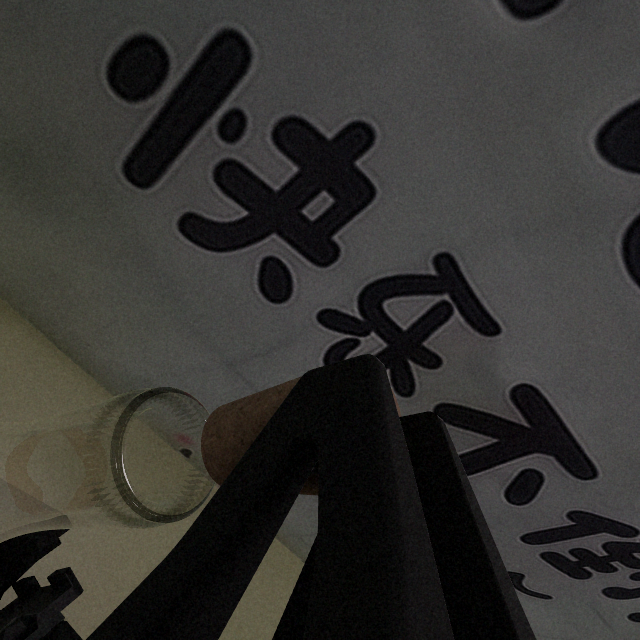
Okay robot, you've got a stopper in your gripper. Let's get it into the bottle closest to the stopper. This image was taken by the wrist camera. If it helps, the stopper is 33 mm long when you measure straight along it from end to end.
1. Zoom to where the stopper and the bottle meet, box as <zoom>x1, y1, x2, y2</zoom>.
<zoom>110, 340, 350, 580</zoom>
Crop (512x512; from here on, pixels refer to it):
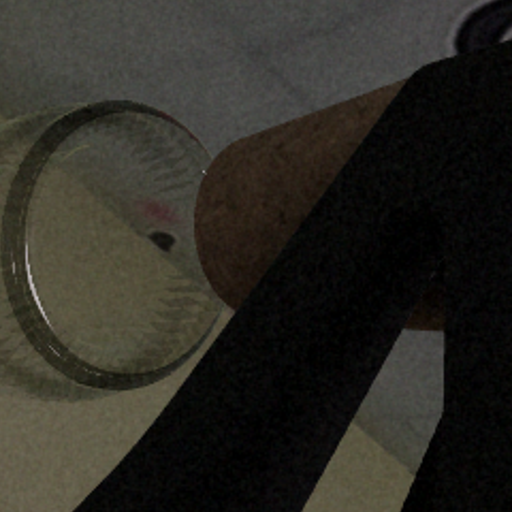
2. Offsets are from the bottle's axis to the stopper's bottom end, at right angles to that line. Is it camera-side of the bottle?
No.
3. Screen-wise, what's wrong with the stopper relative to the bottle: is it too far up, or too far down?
It's too far down on the screen.
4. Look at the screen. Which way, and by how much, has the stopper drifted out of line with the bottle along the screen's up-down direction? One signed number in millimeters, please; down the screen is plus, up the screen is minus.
+0.7 mm
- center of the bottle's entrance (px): [137, 238]
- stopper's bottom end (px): [258, 226]
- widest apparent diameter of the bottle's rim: 229 px
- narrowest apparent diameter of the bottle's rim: 184 px
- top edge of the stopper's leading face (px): [247, 136]
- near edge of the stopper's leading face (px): [187, 238]
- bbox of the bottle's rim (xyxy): [38, 127, 222, 355]
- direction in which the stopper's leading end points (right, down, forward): [-0.78, 0.24, 0.58]
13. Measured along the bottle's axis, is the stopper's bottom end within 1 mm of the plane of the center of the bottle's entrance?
no
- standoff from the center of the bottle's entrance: 13.1 mm
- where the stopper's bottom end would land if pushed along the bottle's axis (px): [168, 240]
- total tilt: 1°
